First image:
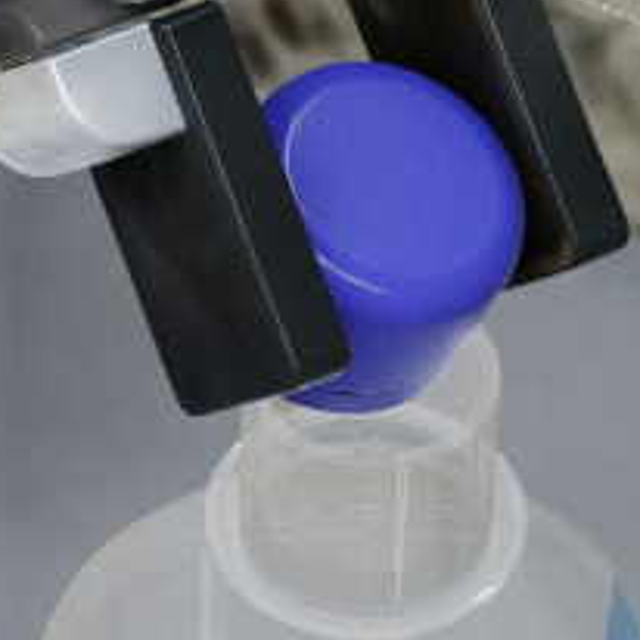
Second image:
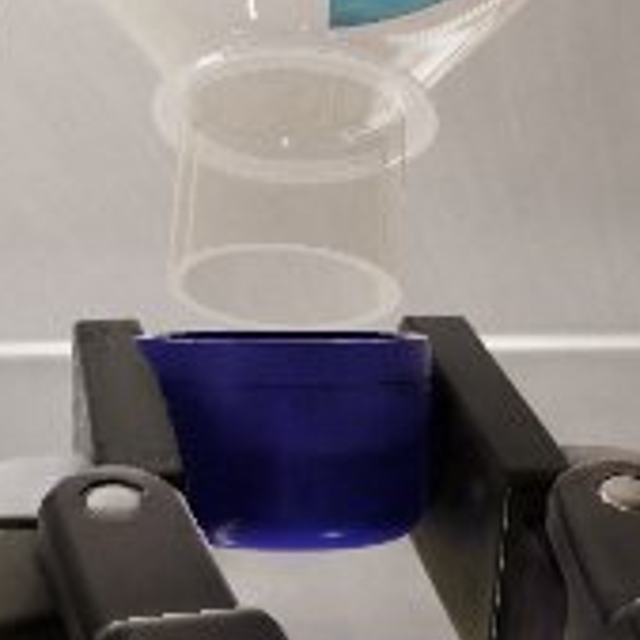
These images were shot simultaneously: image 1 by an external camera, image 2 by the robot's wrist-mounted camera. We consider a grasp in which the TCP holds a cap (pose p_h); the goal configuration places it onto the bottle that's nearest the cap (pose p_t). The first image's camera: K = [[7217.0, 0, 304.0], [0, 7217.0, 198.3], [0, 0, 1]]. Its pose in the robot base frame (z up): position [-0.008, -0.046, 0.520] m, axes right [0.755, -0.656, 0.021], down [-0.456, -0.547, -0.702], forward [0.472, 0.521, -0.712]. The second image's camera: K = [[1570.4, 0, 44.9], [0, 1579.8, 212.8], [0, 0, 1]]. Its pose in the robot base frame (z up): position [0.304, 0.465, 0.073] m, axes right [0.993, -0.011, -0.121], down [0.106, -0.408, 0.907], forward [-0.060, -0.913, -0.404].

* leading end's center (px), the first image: [320, 279]

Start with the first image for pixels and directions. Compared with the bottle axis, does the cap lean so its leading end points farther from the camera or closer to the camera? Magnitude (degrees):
12.0 deg farther

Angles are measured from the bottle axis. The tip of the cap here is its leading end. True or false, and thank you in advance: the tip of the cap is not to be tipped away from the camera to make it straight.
True

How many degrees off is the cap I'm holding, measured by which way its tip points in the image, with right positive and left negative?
-19.6°

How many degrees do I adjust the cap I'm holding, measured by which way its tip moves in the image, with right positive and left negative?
19.6°
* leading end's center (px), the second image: [279, 335]
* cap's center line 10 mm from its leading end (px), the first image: [357, 229]
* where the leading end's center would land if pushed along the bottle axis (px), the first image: [319, 335]

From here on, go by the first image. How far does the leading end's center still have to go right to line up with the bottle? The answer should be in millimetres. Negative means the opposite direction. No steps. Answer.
5

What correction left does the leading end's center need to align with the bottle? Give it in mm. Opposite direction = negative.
-5
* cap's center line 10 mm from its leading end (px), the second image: [280, 434]
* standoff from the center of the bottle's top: 8 mm
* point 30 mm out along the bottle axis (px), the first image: [380, 154]
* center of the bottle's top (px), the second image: [281, 290]

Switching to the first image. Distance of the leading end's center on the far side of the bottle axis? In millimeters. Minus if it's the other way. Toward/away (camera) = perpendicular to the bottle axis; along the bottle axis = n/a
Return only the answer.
5
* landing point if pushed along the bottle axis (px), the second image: [284, 264]
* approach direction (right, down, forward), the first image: [-0.02, 0.70, 0.71]
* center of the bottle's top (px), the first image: [371, 372]
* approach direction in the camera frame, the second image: [0.12, -0.91, 0.40]
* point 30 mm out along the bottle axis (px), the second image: [263, 567]
